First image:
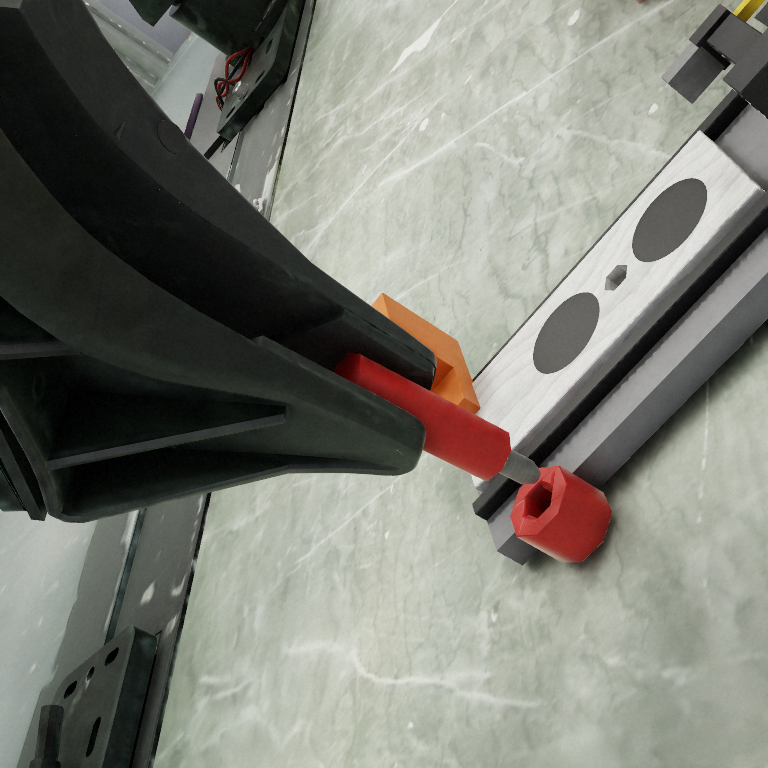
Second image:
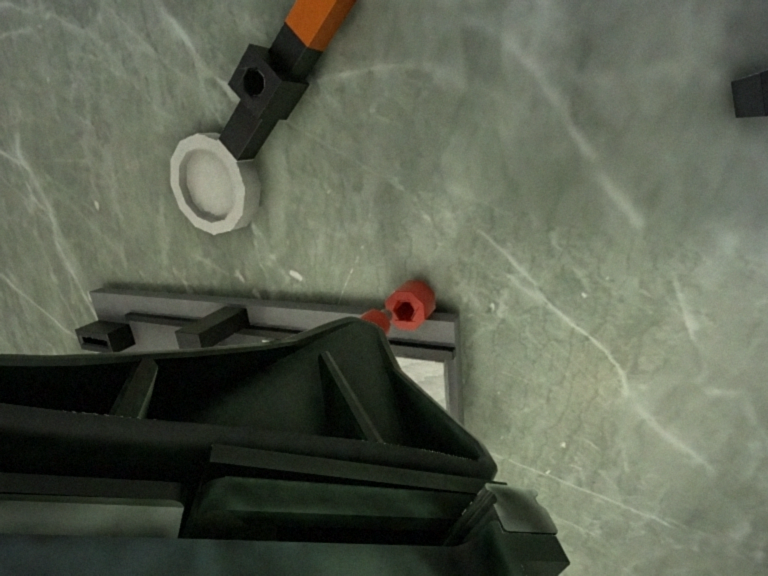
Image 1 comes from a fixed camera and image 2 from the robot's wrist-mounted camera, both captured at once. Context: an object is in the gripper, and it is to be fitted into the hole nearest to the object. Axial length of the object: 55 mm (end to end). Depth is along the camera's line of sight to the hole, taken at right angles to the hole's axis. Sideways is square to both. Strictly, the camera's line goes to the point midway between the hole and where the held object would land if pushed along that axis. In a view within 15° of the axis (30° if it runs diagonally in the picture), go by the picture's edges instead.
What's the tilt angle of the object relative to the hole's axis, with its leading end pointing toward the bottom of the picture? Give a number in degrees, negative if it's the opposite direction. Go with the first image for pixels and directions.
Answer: -3

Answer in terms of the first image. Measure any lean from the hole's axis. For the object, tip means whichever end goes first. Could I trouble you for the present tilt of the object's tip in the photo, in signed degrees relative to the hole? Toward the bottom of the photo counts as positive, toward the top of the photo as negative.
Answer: -3°

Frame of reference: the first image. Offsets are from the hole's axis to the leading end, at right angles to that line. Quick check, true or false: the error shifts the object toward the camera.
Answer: True

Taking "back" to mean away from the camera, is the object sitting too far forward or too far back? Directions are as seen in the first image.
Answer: too far forward

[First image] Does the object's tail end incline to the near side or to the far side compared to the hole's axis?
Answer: near side

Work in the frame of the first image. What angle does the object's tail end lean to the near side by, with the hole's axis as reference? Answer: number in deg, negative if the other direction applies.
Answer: 3
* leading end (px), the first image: (535, 476)
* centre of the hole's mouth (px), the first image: (537, 500)
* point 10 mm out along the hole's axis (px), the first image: (505, 482)
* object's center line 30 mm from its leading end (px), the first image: (434, 425)
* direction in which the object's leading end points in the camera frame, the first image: [0.79, 0.41, 0.45]
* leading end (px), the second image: (388, 313)
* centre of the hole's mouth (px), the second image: (404, 310)
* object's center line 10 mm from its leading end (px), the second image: (379, 321)
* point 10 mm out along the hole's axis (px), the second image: (395, 320)
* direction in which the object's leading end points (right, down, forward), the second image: [0.39, -0.26, 0.88]
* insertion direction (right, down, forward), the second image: [0.41, -0.33, 0.85]
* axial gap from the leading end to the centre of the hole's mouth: 5.3 mm
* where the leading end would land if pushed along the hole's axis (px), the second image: (393, 309)
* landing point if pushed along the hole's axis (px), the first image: (552, 487)
